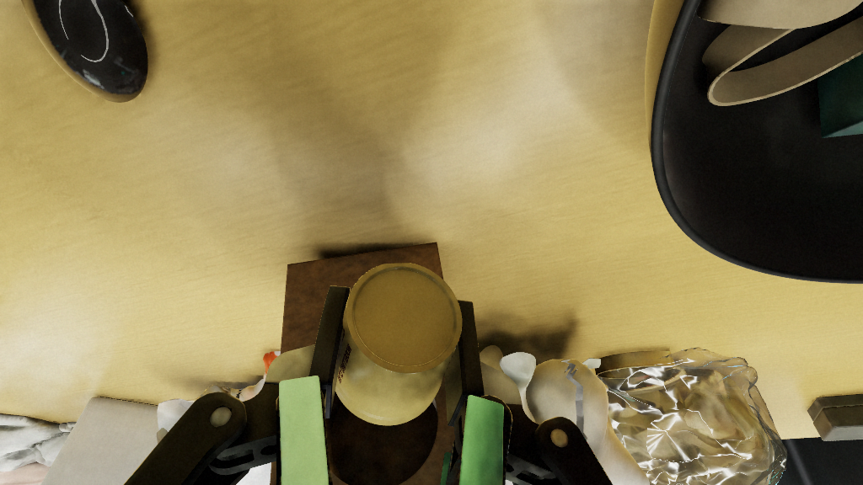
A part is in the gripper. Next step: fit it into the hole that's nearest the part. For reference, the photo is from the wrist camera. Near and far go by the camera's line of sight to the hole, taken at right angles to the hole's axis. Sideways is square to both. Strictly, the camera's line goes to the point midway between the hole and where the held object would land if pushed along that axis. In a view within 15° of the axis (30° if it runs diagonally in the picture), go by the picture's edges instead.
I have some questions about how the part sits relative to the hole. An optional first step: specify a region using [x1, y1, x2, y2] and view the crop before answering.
[270, 135, 620, 485]
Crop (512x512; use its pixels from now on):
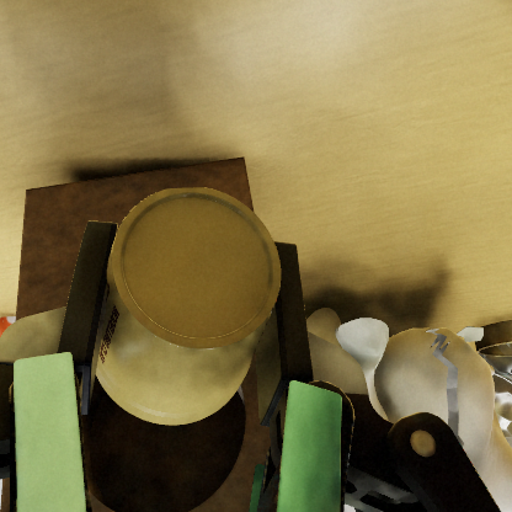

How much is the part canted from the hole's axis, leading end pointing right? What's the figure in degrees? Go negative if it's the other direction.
-12

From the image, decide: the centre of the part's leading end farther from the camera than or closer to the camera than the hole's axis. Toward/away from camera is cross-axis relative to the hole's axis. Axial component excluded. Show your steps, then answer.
Leading end at (171, 336), hole at (156, 414)
Gap along the axis ≈ 17.4 mm
Pushed straight in, it lands at (179, 357)
Its miss has a component of 37.8 px farther from the camera
Scale that way ≈ 3.33 px/mm
Offset = 37.8 / 3.33 = 11.4 mm
Answer: farther

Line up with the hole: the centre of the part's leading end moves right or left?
left

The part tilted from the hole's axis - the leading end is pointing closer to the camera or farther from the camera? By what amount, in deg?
farther, 9 degrees
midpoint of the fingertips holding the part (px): (187, 251)
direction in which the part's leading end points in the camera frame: [-0.20, 0.56, 0.81]
